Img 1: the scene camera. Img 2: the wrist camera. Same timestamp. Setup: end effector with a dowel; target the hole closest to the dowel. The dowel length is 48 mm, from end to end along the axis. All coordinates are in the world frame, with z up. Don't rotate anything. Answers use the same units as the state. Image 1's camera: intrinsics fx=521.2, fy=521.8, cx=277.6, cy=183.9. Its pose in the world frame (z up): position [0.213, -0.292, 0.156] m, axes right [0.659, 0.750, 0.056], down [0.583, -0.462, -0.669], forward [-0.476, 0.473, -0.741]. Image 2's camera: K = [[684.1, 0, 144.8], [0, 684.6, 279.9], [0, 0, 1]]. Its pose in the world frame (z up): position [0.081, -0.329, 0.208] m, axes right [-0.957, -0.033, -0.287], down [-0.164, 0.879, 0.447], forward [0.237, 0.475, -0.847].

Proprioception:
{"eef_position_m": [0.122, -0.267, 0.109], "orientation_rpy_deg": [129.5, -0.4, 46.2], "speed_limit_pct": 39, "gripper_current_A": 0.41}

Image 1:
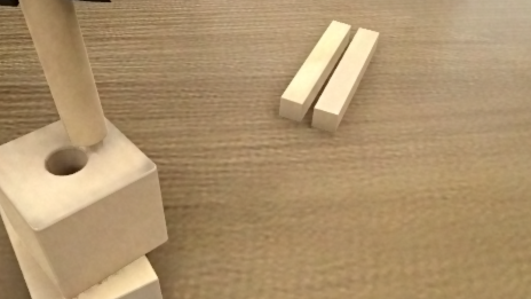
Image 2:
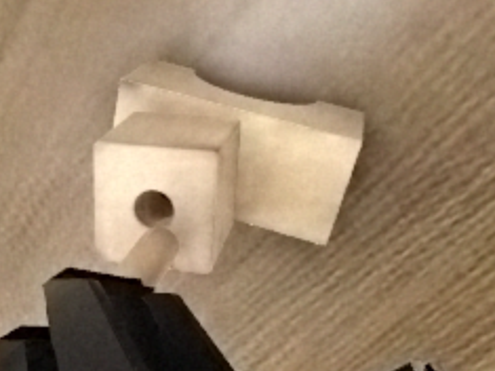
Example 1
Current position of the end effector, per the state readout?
[0.122, -0.267, 0.109]
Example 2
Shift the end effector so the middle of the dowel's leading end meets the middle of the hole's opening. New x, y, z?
[0.125, -0.274, 0.107]
